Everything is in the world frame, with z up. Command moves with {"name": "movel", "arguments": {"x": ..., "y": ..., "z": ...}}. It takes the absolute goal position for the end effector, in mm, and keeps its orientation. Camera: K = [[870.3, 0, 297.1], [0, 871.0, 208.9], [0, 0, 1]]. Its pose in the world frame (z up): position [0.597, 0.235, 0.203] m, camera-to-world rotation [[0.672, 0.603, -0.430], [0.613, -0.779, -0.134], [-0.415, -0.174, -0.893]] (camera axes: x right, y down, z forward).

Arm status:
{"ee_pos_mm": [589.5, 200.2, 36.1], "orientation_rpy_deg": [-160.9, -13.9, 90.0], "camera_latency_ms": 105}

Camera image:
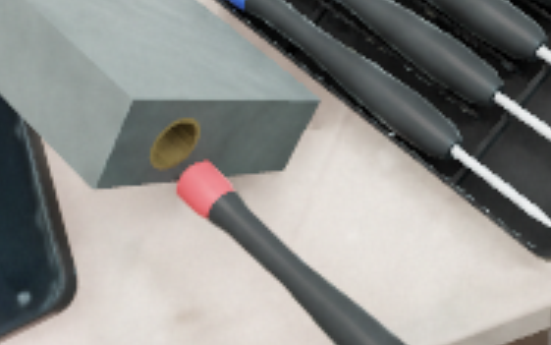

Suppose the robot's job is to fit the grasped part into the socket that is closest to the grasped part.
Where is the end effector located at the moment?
[589.5, 200.2, 36.1]

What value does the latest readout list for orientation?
[-160.9, -13.9, 90.0]

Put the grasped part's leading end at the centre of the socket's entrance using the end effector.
{"name": "movel", "arguments": {"x": 586.0, "y": 204.8, "z": 44.2}}
